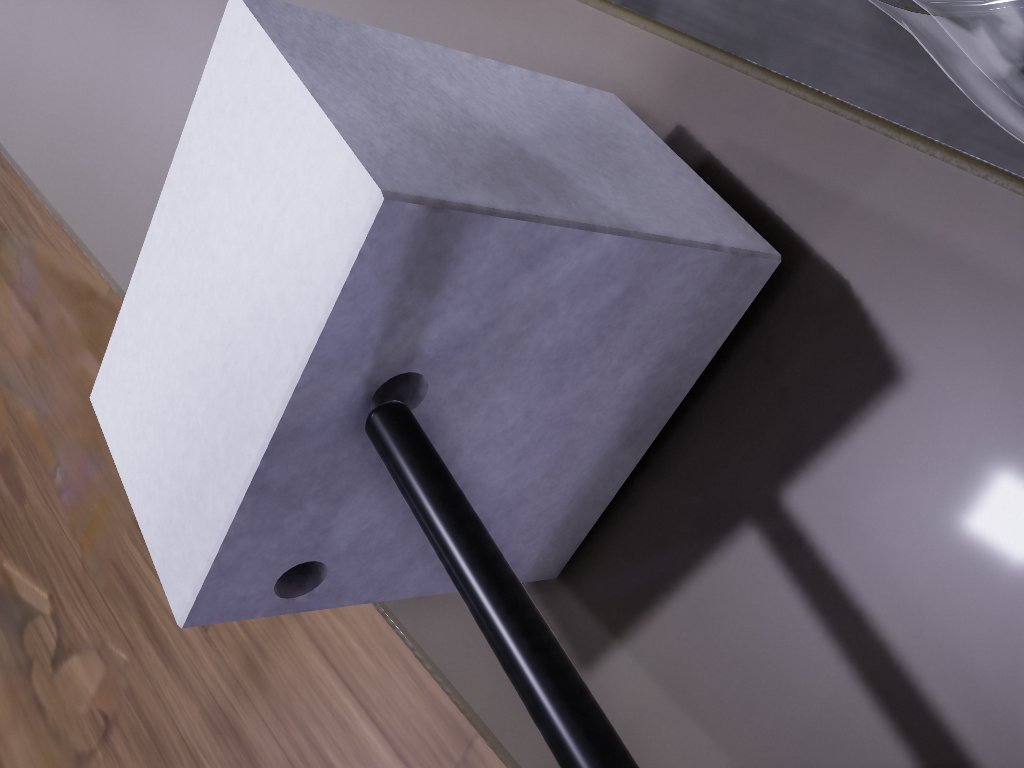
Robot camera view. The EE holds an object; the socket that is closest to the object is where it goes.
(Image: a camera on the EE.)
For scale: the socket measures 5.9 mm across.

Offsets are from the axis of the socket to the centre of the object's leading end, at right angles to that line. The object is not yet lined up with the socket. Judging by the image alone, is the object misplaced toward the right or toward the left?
Toward the left

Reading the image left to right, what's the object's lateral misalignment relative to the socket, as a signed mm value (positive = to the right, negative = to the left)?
-2 mm

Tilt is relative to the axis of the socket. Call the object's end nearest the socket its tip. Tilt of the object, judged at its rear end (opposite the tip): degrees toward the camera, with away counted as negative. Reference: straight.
-7°

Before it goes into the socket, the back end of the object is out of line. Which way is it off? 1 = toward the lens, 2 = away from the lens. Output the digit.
2

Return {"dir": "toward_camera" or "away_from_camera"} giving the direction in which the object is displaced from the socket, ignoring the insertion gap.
{"dir": "toward_camera"}

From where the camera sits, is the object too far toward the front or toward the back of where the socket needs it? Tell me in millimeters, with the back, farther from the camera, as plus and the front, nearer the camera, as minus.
-1 mm

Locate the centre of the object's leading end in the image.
(382, 412)

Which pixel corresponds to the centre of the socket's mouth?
(399, 396)

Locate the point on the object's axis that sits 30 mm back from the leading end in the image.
(553, 692)

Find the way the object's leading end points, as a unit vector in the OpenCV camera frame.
[-0.51, -0.72, 0.47]

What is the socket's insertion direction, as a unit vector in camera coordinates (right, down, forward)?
[-0.48, -0.67, 0.57]

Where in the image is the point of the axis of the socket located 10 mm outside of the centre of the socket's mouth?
(447, 472)

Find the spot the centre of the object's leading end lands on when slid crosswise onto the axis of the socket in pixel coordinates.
(405, 404)

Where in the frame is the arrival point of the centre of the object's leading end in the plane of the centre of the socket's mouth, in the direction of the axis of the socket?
(377, 404)

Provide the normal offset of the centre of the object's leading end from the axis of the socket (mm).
2 mm
